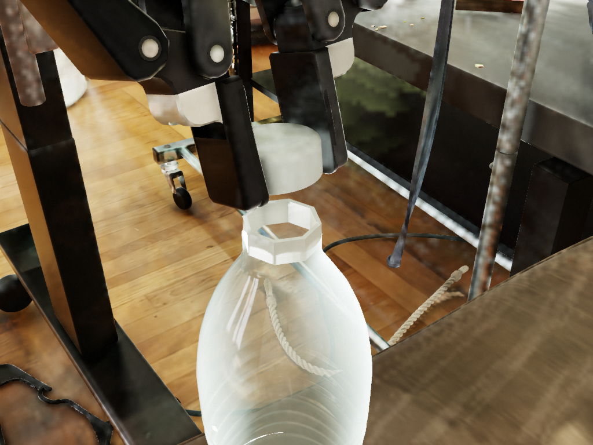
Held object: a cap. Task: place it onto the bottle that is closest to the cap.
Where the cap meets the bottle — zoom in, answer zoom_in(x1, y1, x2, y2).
zoom_in(180, 120, 350, 290)
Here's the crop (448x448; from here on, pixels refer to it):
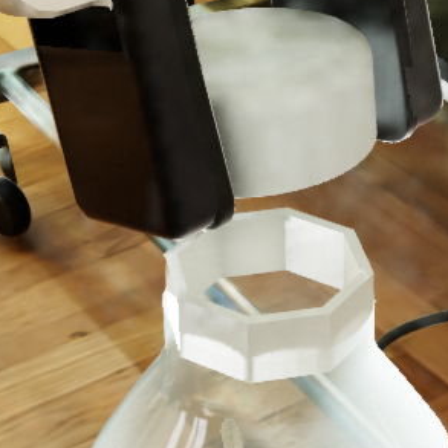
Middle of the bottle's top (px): (268, 262)
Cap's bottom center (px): (251, 143)
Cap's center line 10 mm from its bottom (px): (243, 64)
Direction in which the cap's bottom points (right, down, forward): [0.07, 0.88, 0.48]
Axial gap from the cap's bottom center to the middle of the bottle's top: 10.6 mm
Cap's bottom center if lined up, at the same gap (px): (265, 184)
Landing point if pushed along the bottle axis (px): (253, 219)
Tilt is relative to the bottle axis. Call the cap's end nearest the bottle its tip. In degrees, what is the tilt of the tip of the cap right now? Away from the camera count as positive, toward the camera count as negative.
-6°
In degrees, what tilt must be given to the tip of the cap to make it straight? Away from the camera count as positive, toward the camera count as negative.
+6°
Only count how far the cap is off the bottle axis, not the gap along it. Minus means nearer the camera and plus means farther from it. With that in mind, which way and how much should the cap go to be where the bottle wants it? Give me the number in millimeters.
-9.4 mm
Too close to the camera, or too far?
Too far.
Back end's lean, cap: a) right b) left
b
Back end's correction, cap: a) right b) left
a
